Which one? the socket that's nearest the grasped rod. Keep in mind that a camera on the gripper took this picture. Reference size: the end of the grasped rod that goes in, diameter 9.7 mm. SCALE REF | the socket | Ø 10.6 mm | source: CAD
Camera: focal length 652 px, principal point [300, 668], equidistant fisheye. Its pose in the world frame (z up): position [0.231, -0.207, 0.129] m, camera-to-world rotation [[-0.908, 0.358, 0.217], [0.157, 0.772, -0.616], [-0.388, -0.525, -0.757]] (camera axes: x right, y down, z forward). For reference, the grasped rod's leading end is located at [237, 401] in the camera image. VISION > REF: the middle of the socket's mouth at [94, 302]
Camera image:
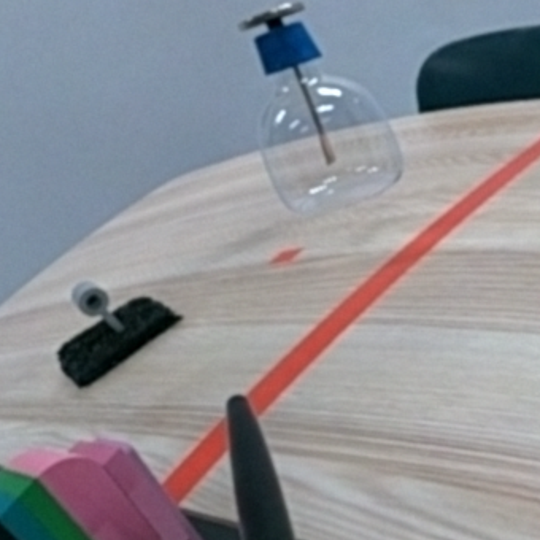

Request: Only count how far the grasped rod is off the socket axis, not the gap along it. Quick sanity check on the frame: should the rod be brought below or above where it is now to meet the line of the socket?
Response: Below
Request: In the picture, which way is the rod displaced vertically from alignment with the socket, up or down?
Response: Up
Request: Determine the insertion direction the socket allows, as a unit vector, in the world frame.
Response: [0.31, -0.95, 0.00]
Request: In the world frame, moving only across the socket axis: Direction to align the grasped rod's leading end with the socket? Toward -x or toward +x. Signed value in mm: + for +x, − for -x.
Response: +6.3
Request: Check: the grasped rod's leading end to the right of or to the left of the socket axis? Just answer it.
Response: Right
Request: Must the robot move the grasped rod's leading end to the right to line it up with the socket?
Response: No
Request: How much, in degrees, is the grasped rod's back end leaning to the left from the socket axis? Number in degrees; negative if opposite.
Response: +15
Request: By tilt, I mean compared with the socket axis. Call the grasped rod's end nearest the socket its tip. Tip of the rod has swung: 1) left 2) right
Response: 2
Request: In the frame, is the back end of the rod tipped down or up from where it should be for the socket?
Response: down
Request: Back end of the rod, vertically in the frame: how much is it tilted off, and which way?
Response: 7°, down
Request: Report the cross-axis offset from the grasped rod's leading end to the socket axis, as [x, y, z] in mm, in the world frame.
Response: [6.3, 2.0, -3.9]
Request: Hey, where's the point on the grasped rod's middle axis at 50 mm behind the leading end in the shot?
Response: [258, 494]
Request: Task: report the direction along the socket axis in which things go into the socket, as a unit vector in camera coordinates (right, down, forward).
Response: [-0.43, -0.62, 0.65]
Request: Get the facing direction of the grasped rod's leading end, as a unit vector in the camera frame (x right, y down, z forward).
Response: [-0.17, -0.76, 0.63]
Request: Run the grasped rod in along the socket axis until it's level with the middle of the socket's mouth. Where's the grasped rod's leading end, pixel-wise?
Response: [99, 291]
